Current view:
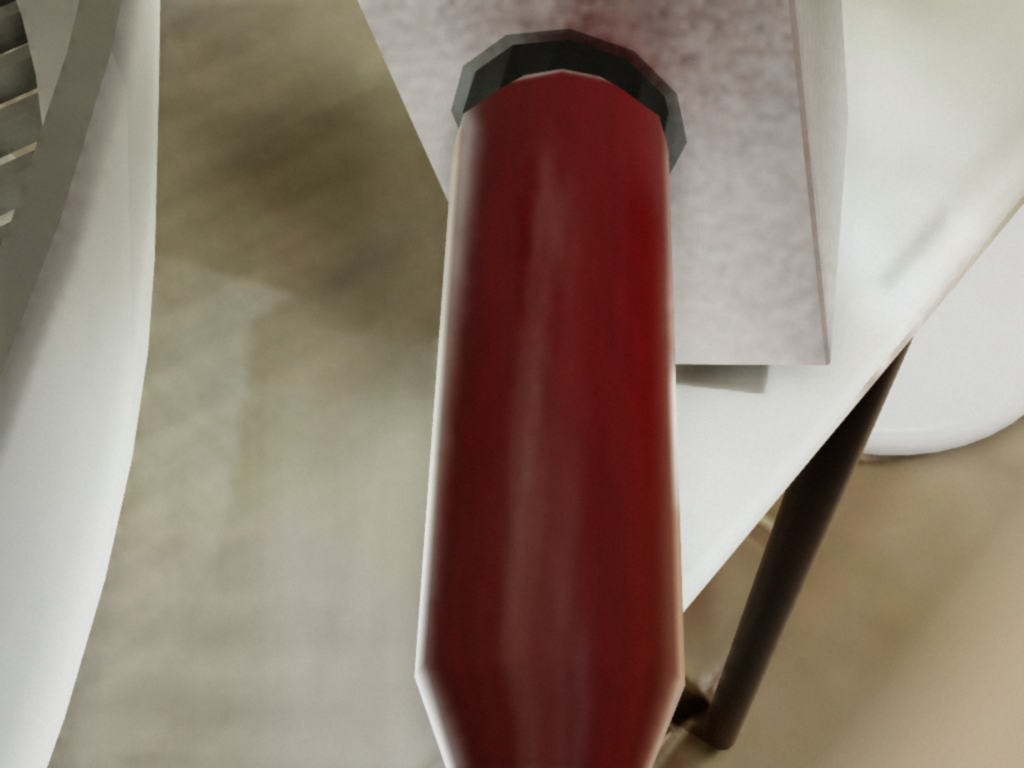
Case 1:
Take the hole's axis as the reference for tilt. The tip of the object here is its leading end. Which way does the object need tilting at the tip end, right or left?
Right
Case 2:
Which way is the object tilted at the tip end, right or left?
Left
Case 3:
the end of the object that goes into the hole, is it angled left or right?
left
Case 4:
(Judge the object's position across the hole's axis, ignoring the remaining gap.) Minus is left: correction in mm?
0.8 mm
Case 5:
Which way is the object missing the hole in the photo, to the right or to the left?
It's missing it to the left.
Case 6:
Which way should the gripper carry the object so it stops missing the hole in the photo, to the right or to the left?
It should carry it to the right.
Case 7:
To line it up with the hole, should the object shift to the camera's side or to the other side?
the other side
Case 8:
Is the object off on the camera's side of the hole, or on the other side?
the camera's side
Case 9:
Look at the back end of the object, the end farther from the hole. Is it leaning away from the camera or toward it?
Away
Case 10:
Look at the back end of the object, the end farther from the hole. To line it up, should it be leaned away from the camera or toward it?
Toward it
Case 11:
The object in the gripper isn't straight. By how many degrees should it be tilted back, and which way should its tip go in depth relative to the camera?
5.8°, tip away from the camera
